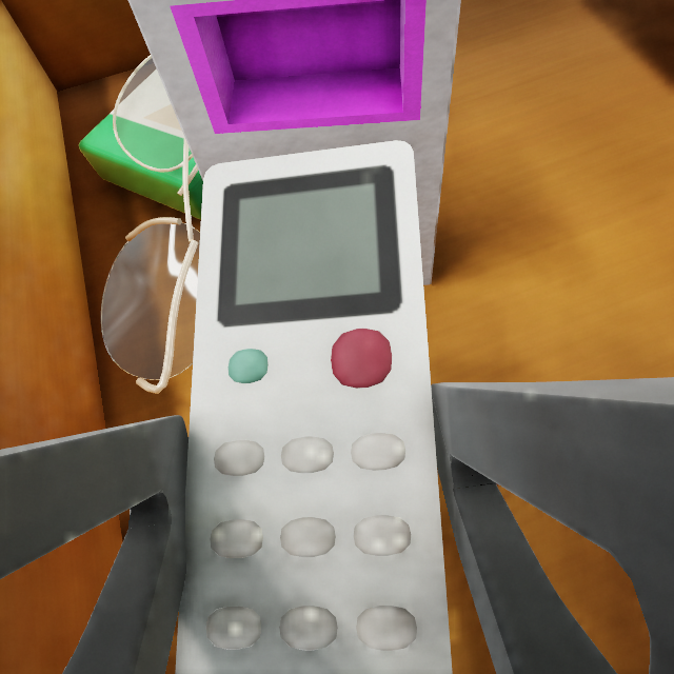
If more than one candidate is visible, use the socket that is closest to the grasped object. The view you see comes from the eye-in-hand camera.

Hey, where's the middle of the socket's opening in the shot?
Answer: x=307, y=68
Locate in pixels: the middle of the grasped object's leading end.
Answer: x=317, y=187
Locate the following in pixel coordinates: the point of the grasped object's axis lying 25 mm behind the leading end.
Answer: x=319, y=298
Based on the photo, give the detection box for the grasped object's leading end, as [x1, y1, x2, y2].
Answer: [206, 138, 414, 226]
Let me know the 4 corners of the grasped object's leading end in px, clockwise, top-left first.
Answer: x=206, y=165, x=410, y=138, x=414, y=207, x=245, y=226
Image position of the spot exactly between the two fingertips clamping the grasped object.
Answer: x=311, y=436
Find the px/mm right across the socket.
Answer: 4.4
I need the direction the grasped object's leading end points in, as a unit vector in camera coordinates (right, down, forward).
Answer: [-0.02, -0.95, 0.33]
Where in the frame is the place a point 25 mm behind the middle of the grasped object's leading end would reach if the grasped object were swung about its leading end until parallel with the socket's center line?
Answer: x=314, y=288
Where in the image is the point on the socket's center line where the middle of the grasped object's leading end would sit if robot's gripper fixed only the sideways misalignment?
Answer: x=301, y=173
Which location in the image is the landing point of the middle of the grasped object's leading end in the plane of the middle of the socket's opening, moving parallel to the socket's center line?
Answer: x=321, y=83
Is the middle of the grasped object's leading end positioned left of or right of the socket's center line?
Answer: right
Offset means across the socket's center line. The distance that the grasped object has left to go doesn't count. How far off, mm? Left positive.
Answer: -3 mm
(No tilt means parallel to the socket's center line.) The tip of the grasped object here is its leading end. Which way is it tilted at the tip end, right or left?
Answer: left
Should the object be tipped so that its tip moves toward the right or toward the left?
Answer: Its tip should move toward the right.
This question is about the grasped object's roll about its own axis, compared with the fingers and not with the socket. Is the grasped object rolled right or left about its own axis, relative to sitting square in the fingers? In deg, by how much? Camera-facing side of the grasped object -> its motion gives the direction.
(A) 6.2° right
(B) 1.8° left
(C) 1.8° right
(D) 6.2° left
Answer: D
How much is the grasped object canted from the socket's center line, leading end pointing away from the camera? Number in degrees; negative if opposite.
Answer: -9.5
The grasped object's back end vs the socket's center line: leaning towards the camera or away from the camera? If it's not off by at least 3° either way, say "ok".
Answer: away
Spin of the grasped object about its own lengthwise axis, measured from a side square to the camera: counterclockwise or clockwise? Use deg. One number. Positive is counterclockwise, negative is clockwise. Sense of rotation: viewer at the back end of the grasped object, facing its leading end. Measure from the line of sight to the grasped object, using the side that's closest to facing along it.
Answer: 11.0
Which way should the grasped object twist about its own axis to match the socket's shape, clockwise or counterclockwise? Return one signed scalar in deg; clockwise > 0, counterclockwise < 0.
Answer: 4.6
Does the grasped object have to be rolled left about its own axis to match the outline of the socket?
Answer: no
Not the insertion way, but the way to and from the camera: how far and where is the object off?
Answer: 4 mm too far from the camera
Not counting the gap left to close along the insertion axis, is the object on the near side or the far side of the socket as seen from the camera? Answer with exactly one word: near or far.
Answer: far
